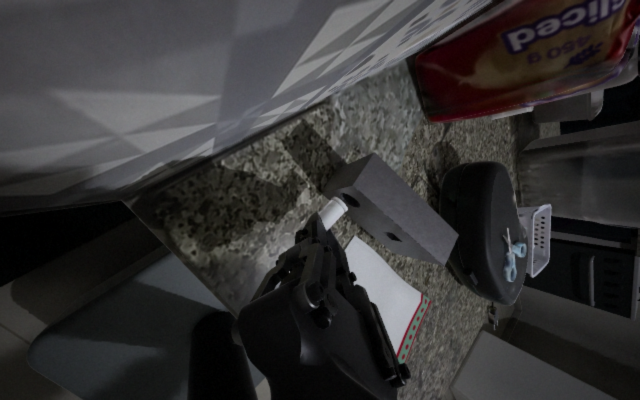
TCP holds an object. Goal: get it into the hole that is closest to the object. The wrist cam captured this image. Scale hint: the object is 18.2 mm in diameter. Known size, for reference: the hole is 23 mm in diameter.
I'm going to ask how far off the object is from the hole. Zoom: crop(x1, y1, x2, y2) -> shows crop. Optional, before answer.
crop(310, 150, 410, 250)
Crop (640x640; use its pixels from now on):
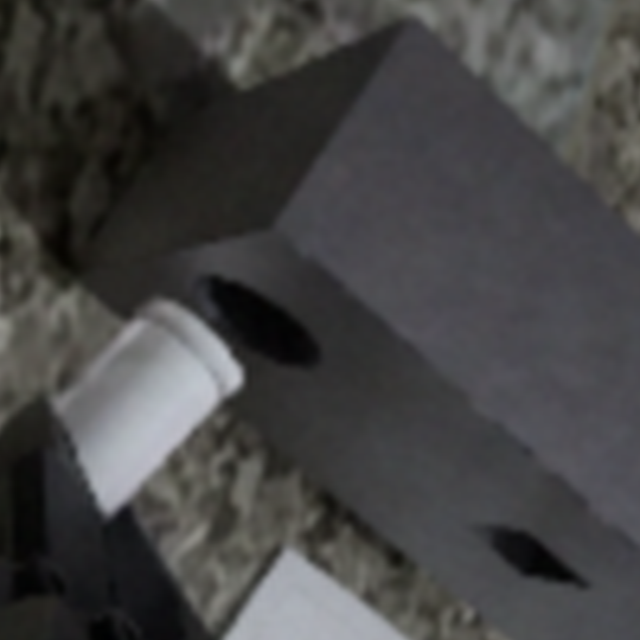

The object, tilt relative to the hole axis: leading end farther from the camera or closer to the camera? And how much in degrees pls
3 deg closer

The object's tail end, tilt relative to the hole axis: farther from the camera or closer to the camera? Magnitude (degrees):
3 deg farther

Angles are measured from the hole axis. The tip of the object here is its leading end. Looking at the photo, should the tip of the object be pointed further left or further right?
It should be pointed further left.

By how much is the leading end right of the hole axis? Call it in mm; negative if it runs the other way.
-5.7

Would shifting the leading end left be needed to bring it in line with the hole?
No

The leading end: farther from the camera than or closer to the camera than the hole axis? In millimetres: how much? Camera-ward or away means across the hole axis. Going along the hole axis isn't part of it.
Hard to tell from this view: probably between 5.0 mm closer and 7.0 mm farther. A closer look or another angle would help.
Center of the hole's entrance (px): (253, 322)
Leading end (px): (196, 339)
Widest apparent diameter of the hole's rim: 155 px
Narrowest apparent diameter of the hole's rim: 52 px
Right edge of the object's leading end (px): (242, 381)
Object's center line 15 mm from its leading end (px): (127, 411)
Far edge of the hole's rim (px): (239, 342)
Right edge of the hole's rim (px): (319, 364)
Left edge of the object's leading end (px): (151, 297)
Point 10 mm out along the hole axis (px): (218, 375)
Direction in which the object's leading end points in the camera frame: [0.69, -0.70, 0.20]
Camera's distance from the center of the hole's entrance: 20.0 cm
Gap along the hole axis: 7.8 mm
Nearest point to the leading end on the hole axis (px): (226, 363)
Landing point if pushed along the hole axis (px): (224, 297)
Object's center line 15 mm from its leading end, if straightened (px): (141, 421)
